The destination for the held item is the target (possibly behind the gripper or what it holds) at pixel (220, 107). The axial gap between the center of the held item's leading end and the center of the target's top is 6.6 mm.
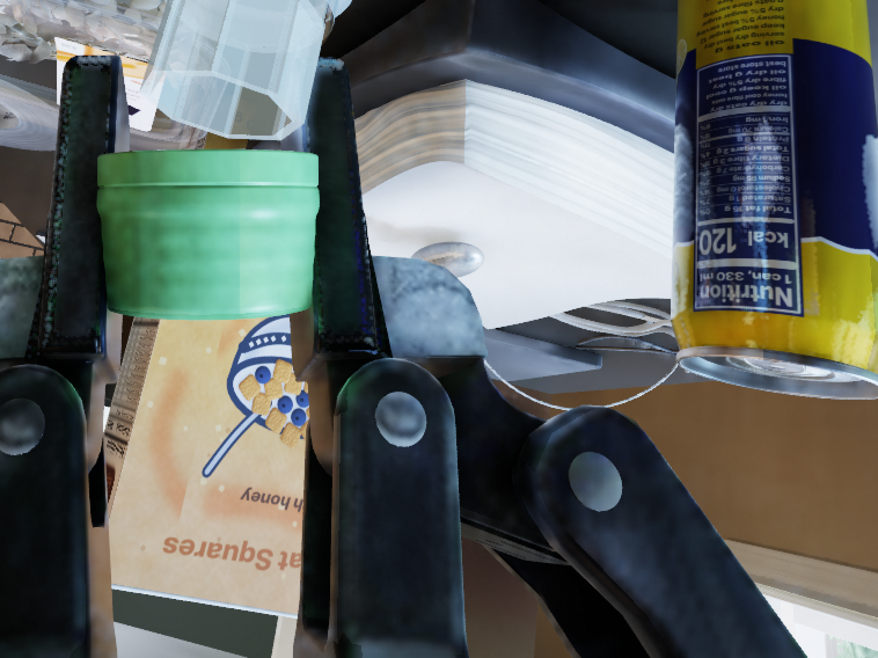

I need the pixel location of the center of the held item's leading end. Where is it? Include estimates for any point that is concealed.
(208, 156)

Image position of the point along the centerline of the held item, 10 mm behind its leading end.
(208, 241)

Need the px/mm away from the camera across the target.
3.0

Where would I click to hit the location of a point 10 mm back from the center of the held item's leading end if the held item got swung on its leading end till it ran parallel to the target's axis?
(187, 237)

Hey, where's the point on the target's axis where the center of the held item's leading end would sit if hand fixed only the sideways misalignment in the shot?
(207, 157)

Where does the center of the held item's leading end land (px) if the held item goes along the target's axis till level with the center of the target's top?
(221, 106)

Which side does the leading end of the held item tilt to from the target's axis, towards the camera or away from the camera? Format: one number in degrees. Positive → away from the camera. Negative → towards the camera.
-14

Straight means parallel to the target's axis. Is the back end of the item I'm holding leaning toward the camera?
No.

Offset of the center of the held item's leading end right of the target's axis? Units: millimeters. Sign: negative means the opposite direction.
+0.1

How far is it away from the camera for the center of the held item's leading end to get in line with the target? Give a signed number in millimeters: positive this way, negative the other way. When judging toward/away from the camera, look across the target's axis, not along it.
+0.6

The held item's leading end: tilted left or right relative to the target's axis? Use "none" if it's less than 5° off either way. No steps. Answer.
left

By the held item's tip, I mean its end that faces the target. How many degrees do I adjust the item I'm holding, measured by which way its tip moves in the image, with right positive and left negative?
15°
